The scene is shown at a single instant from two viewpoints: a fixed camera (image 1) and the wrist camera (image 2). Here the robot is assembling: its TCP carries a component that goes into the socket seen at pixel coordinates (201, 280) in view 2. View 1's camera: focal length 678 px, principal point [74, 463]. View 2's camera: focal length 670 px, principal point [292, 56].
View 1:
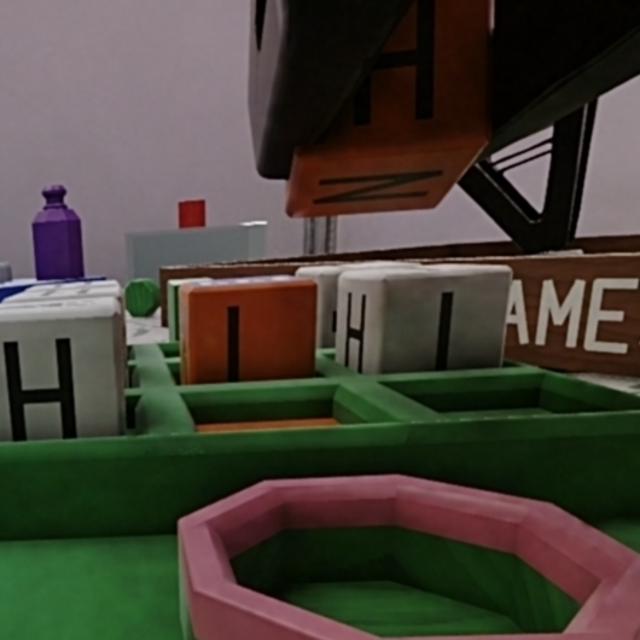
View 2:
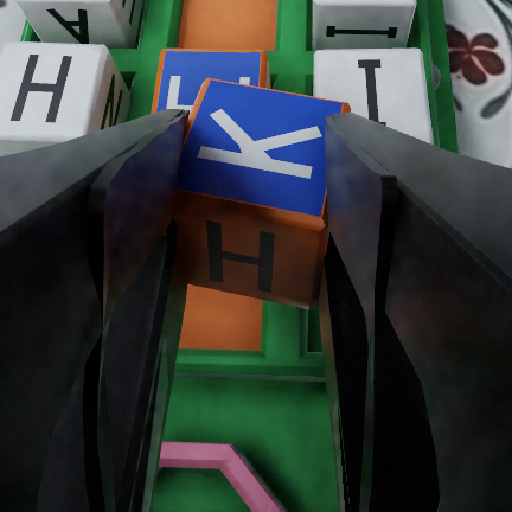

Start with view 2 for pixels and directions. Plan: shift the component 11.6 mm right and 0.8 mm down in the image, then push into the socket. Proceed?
Not yet. That move goes the wrong way. Swing the component's upper end 4° left and 17° down in the image, pivoting on its lower end. Twist it 10° counterclockwise, as seen from its upper end. Shift the component 11.6 mm left and 0.8 mm down in the image. Then slide it straight in.

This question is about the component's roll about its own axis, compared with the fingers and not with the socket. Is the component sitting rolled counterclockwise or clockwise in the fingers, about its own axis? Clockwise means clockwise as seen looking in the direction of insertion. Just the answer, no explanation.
clockwise
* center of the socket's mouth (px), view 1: [276, 405]
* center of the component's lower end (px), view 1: [374, 188]
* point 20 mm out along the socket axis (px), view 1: [278, 249]
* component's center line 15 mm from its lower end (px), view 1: [376, 65]
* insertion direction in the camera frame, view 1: [0.07, 0.95, 0.29]
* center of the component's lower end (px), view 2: [258, 233]
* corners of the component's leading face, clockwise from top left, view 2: [209, 165], [338, 189], [316, 314], [166, 283]
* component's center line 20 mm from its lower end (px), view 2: [260, 142]
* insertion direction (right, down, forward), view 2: [0.02, 0.51, 0.86]
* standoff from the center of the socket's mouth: 26.4 mm
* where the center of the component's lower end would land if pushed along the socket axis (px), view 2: [267, 275]
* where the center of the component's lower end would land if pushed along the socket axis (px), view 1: [362, 398]

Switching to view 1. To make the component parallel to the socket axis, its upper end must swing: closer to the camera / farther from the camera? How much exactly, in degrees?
closer, 17°

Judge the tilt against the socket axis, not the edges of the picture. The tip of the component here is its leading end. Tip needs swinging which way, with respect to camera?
Away from the camera.

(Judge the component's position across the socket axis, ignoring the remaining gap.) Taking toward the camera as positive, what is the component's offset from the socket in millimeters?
-4.2 mm

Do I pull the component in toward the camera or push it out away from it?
Pull it in toward the camera, 4.2 mm.
